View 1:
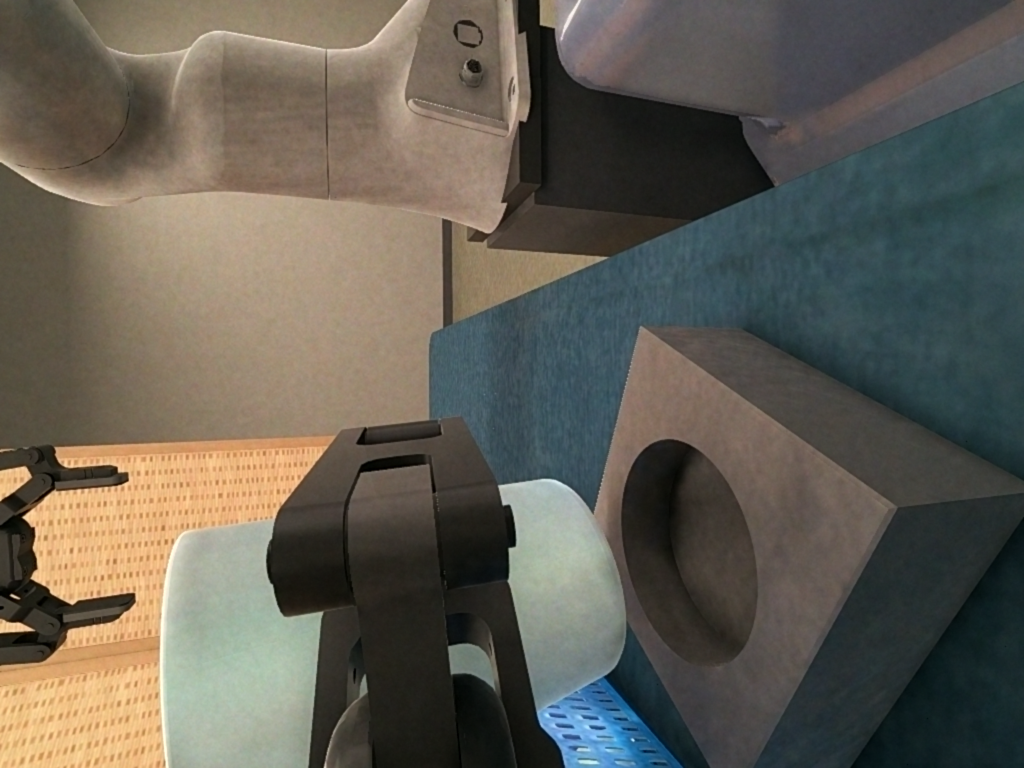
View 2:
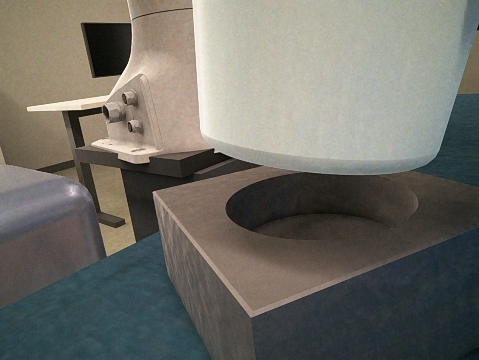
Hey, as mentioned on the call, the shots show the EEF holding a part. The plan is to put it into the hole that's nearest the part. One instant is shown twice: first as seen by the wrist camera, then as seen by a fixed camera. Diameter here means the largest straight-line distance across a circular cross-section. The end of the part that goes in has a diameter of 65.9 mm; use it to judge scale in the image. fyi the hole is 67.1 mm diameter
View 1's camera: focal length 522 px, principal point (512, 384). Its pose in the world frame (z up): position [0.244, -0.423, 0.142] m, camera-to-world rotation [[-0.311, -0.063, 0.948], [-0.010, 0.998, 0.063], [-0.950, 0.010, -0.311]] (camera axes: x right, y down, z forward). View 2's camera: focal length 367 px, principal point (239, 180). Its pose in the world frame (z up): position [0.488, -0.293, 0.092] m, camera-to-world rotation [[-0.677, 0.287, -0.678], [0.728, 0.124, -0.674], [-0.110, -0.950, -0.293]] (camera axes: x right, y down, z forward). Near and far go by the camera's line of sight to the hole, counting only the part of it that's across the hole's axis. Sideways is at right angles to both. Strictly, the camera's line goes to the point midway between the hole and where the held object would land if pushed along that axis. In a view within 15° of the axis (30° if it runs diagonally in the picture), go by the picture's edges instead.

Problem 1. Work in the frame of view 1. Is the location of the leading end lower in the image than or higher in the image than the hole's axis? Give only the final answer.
lower

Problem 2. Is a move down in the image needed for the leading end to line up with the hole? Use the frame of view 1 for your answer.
no

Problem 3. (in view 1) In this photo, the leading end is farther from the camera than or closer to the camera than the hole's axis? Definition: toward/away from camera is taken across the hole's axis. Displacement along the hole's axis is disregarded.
farther

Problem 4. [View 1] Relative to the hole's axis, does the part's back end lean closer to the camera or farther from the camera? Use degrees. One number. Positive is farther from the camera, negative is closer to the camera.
-3

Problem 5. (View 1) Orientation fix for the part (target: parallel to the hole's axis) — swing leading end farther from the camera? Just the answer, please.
no

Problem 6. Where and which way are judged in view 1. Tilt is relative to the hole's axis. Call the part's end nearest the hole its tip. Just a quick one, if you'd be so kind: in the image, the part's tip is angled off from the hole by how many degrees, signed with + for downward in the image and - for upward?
-9°

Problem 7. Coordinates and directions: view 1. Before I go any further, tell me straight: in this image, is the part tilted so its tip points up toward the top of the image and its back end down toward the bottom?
Yes
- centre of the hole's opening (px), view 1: (676, 547)
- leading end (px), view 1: (574, 570)
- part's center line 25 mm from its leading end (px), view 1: (506, 591)
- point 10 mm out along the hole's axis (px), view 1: (648, 550)
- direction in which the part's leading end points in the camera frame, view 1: [0.91, -0.14, 0.40]
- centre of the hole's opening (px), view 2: (316, 197)
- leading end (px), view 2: (312, 146)
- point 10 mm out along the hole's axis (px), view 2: (315, 171)
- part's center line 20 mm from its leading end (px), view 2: (320, 73)
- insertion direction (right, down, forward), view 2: [0.11, 0.95, 0.29]
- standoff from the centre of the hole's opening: 24.9 mm
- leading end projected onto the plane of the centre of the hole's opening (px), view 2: (316, 226)
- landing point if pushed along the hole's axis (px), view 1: (638, 561)
